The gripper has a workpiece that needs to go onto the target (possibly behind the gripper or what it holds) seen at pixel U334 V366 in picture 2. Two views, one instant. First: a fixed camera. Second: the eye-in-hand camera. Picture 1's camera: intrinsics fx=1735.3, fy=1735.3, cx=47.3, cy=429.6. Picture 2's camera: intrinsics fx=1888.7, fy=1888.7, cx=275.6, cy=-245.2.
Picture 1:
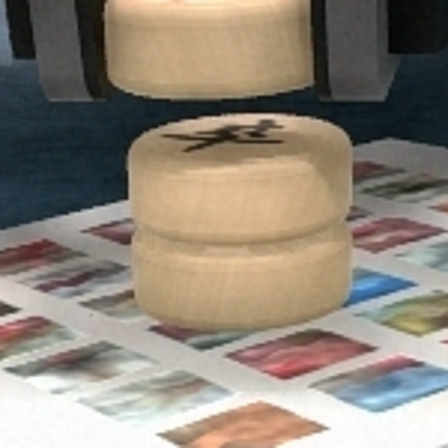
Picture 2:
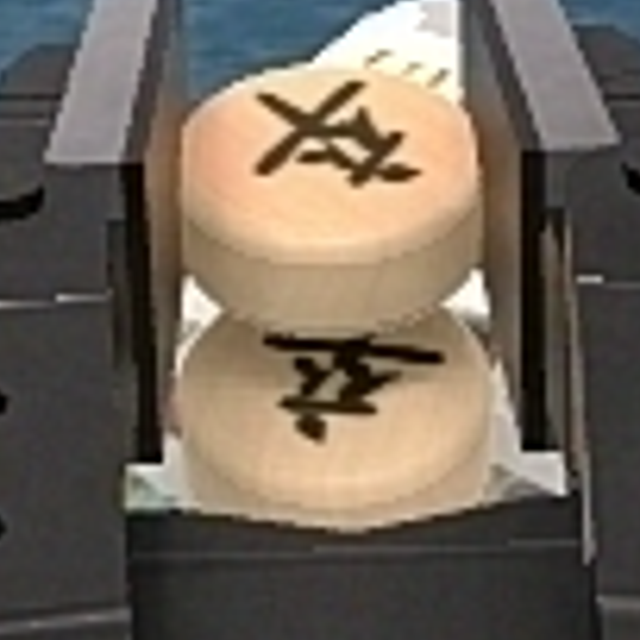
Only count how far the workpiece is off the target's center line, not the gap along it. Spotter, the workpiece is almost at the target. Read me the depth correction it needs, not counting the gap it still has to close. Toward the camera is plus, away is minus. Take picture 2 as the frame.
+6.0 mm

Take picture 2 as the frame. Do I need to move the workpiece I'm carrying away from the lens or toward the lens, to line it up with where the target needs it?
I need to move it toward the lens.

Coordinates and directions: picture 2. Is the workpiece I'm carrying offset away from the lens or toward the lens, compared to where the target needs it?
It's offset away from the lens.
